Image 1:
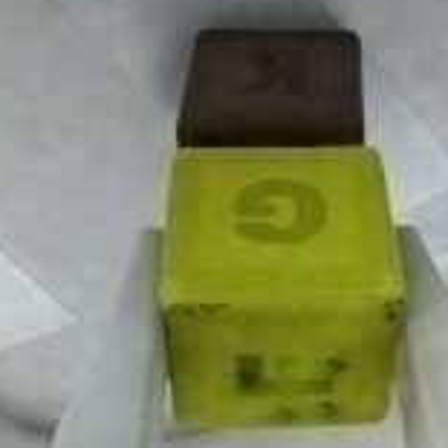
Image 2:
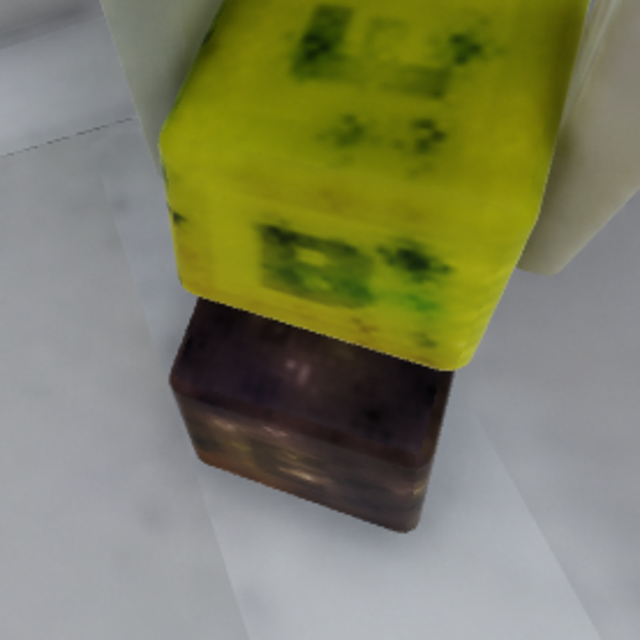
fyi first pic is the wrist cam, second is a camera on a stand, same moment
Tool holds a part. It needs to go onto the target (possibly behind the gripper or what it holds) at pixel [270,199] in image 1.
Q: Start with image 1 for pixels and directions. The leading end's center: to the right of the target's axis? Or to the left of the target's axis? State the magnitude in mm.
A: 1.2 mm right
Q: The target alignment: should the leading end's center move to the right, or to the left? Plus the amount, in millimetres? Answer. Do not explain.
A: 1.2 mm left
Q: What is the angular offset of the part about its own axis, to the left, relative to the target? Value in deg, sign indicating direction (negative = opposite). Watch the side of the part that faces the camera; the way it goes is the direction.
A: -1
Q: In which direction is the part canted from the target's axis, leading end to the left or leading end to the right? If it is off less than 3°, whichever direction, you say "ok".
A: Left
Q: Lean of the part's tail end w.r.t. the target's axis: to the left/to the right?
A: Right
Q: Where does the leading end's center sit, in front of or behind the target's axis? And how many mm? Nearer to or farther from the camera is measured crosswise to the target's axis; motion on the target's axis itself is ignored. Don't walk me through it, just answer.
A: 7.8 mm in front
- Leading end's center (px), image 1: (276, 216)
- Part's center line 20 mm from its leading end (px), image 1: (279, 295)
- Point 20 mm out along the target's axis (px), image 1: (265, 272)
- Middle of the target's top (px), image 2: (319, 311)
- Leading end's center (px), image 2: (345, 226)
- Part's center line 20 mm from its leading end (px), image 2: (358, 139)
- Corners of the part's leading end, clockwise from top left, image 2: (256, 106), (520, 156), (460, 382), (176, 294)
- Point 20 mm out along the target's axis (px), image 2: (315, 240)
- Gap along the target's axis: 12.6 mm
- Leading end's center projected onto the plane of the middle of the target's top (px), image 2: (345, 271)
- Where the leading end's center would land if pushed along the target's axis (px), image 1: (279, 171)
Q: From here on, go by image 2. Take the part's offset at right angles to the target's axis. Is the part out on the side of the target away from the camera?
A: Yes
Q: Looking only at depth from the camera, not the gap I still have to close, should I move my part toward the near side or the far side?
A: Toward the near side.
